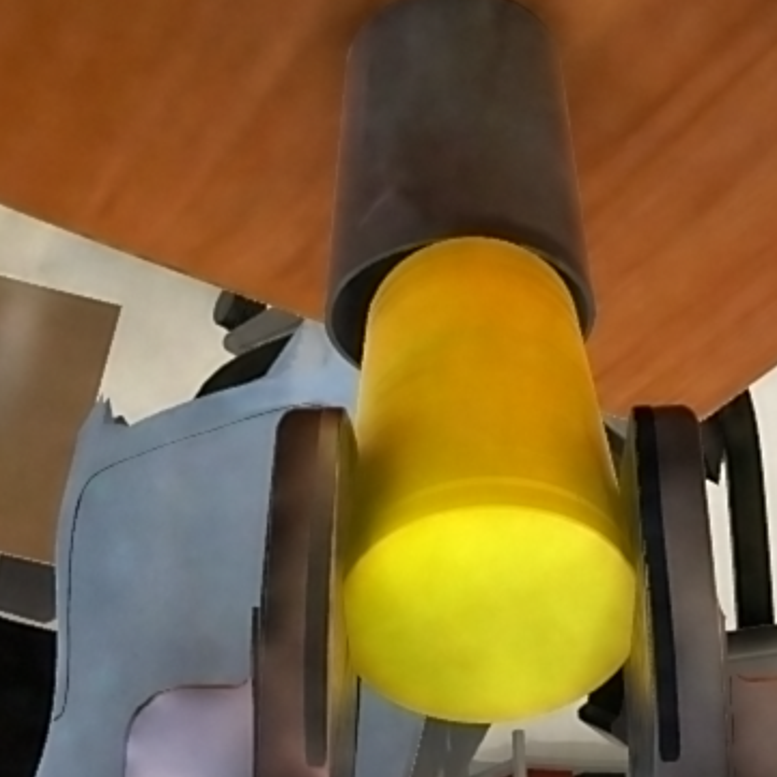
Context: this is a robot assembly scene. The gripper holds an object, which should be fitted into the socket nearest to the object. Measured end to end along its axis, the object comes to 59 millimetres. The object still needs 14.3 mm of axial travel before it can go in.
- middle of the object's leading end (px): [472, 331]
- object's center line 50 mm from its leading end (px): [486, 564]
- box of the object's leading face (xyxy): [367, 236, 576, 418]

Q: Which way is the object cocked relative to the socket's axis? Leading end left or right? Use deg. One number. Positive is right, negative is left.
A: -1
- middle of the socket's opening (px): [459, 324]

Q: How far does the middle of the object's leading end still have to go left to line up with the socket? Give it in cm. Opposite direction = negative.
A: +0.18

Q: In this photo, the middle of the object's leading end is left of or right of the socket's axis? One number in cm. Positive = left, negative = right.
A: -0.18
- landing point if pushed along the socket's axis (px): [469, 253]

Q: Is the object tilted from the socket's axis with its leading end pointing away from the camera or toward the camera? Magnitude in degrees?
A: away, 26°

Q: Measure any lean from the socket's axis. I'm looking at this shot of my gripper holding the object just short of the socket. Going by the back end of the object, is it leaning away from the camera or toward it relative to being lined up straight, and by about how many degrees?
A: Toward the camera, 26°

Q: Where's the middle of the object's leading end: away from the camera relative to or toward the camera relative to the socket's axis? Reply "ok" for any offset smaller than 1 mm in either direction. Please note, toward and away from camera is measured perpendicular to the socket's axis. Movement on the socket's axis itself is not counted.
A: toward
